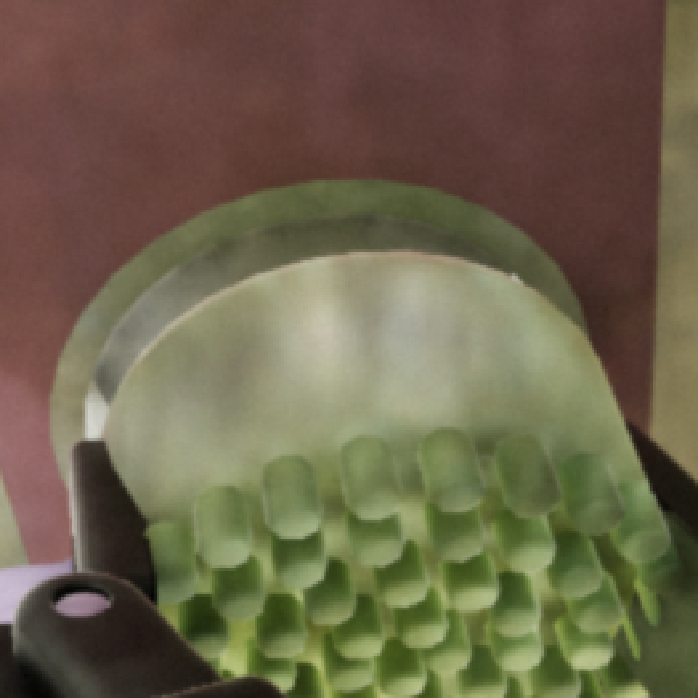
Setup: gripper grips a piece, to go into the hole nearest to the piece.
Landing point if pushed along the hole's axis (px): (330, 362)
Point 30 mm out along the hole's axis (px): (364, 582)

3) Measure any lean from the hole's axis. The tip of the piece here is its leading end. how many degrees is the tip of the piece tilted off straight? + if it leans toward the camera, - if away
+10°

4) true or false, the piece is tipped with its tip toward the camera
true
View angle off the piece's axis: 52 degrees
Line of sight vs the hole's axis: 42 degrees

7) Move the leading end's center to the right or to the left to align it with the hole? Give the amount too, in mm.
3 mm left
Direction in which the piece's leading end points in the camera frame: [-0.07, -0.69, 0.72]
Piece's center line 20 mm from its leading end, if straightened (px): (377, 529)
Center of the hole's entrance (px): (321, 413)

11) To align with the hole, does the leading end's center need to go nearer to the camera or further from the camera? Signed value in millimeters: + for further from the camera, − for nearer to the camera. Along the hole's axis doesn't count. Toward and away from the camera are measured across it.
+8

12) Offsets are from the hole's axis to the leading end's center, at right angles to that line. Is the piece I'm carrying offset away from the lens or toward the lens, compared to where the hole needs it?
It's offset toward the lens.

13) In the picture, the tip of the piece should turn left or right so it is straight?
left
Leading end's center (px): (345, 413)
